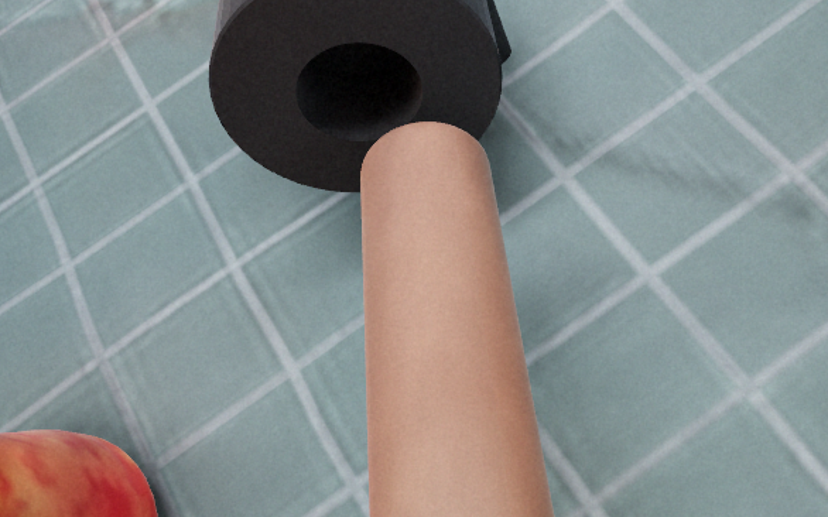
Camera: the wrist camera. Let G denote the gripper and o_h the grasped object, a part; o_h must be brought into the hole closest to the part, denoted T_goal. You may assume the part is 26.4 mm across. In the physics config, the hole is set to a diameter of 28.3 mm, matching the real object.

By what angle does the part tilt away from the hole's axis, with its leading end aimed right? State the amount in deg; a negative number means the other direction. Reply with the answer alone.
1
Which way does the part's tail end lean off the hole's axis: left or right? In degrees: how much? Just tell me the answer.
1° left
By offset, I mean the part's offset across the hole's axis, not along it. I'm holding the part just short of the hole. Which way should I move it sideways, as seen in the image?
Left.
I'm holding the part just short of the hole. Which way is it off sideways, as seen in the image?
Right.
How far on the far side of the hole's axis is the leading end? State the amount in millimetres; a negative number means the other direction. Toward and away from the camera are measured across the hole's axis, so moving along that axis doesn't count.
-0.9
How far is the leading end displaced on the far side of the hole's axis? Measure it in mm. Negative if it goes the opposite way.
-0.9
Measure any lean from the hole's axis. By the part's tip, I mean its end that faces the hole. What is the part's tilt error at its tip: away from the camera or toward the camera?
The tip is off by 2° away from the camera.
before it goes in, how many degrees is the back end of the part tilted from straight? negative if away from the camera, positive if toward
+2°
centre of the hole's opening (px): (359, 94)
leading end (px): (424, 163)
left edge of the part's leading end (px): (364, 167)
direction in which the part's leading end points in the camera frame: [-0.12, -0.73, 0.68]
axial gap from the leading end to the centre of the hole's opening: 24.5 mm
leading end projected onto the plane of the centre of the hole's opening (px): (415, 88)
